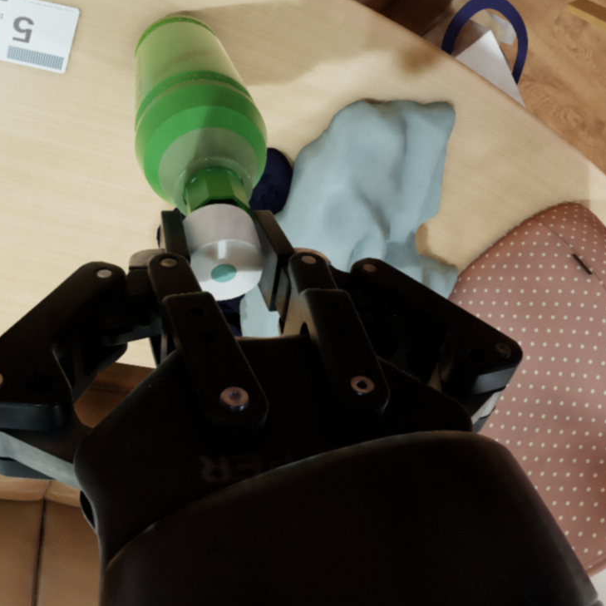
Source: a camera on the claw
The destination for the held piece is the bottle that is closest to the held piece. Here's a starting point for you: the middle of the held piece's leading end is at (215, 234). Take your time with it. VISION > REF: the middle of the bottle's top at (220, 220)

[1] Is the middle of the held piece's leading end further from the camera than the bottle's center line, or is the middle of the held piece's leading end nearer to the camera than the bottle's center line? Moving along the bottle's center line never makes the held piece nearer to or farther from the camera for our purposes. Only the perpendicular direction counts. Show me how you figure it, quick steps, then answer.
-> Leading end at (215, 234), bottle at (220, 220)
Gap along the axis ≈ 5.5 mm
Pushed straight on, it lands at (213, 225)
Its miss has a component of 3.2 px further from the camera
Scale that way ≈ 1.99 px/mm
Offset = 3.2 / 1.99 = 1.6 mm
Answer: Further
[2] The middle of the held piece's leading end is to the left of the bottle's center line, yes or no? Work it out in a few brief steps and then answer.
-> Leading end at (215, 234), bottle at (220, 220)
Gap along the axis ≈ 5.5 mm
Pushed straight on, it lands at (213, 225)
Its miss has a component of 7.3 px to the left
Scale that way ≈ 2.59 px/mm
Offset = 7.3 / 2.59 = 2.8 mm
Answer: Yes
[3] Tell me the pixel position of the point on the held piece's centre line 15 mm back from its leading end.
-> (221, 261)
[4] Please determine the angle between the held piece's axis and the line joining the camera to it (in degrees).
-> 42
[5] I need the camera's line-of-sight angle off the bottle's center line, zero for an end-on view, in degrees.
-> 40
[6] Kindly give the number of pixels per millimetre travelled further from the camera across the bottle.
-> 2.0
